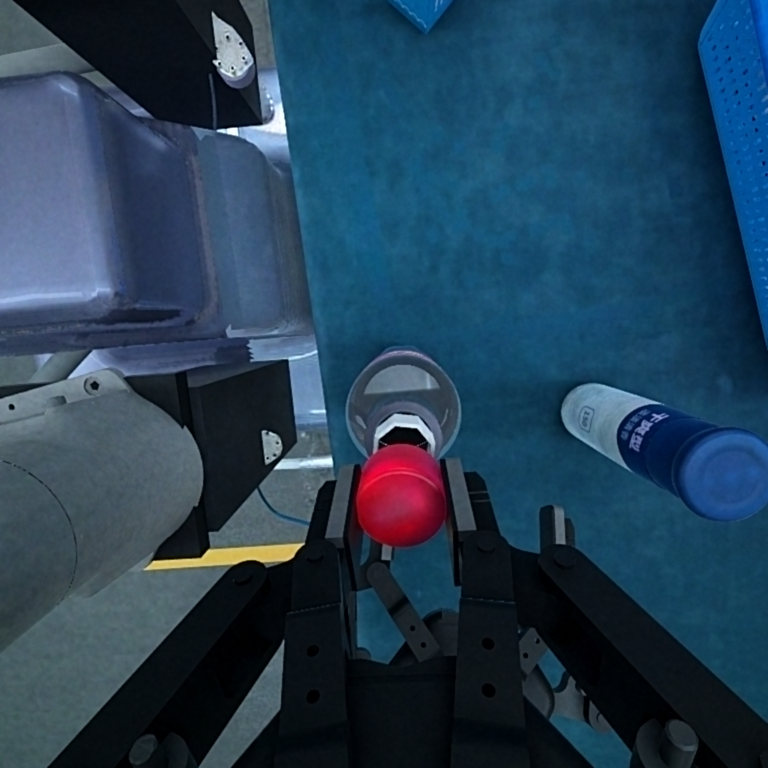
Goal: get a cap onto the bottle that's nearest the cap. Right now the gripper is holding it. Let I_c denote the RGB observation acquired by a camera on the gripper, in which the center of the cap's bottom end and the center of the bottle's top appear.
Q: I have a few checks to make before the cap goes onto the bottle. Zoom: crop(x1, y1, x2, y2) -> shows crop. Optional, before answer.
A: crop(320, 370, 500, 550)
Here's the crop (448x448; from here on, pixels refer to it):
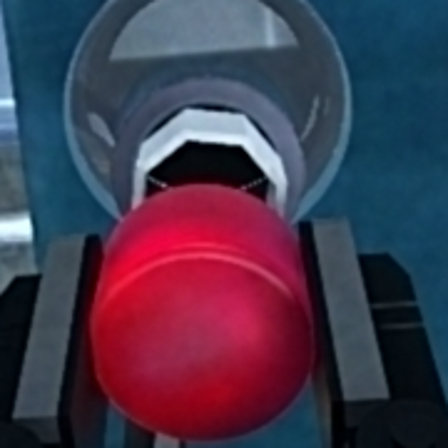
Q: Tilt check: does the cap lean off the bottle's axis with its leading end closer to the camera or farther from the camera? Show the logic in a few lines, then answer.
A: Leading end at (203, 279)
10 mm back along its center line: (202, 313)
If it were straight, that would be at (203, 304)
The difference has a component of 9.3 px farther from the camera
At about 7.0 px/mm, that's 9.3 / 7.0 = 1.3 mm
Its tail end leans asin(1.3 / 10) = 7° that way, so its leading end points closer to the camera
Answer: closer
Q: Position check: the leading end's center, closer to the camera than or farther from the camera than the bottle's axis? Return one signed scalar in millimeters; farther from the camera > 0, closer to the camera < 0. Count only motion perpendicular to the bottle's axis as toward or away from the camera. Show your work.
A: Leading end at (203, 279), bottle at (207, 206)
Gap along the axis ≈ 6.9 mm
Pushed straight on, it lands at (203, 263)
Its miss has a component of 57.1 px farther from the camera
Scale that way ≈ 6.41 px/mm
Offset = 57.1 / 6.41 = 8.9 mm
Answer: 8.9
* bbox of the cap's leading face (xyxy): [101, 184, 306, 370]
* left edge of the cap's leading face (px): (101, 278)
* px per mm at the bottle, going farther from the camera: 6.5
